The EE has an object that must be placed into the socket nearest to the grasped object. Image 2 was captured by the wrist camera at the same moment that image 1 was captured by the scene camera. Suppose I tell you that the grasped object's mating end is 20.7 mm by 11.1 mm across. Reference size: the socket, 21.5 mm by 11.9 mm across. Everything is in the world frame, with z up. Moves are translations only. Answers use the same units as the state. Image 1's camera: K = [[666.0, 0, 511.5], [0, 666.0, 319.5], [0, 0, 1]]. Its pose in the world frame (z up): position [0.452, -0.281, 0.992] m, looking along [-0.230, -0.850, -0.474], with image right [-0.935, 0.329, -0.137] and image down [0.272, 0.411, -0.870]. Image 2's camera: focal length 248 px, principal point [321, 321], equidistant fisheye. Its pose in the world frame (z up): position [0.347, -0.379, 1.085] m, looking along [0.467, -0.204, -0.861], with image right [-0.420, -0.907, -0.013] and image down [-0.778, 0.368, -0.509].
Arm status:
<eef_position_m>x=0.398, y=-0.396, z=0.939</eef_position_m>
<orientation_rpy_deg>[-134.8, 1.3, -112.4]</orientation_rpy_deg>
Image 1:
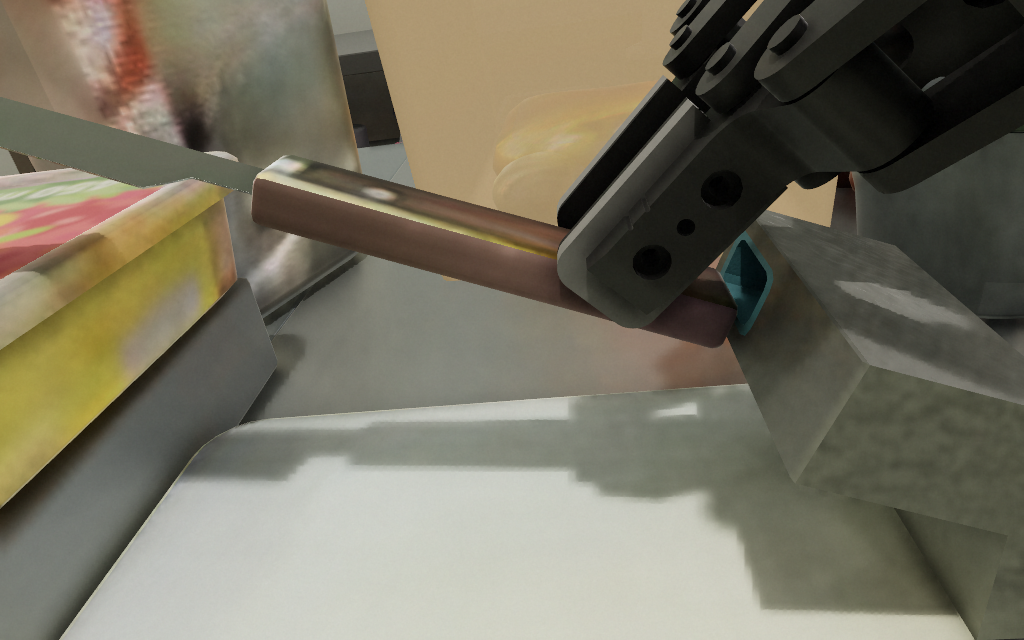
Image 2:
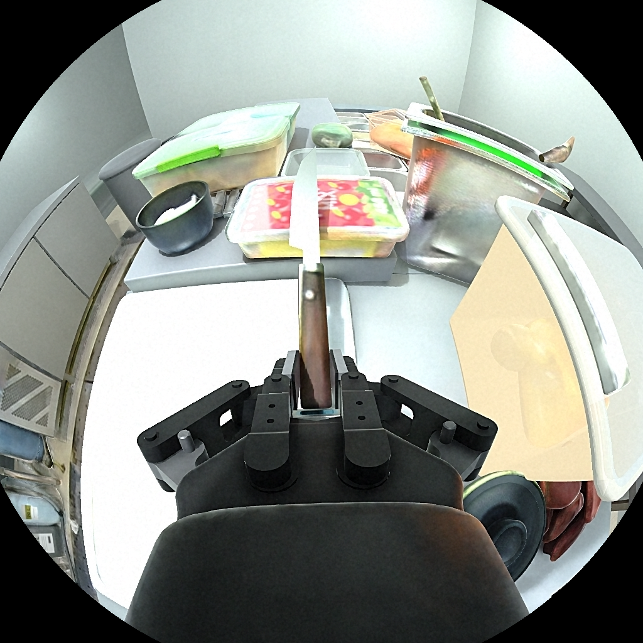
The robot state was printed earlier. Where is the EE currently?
x=0.398, y=-0.396, z=0.939
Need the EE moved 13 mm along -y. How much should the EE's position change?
x=0.000, y=-0.013, z=0.000
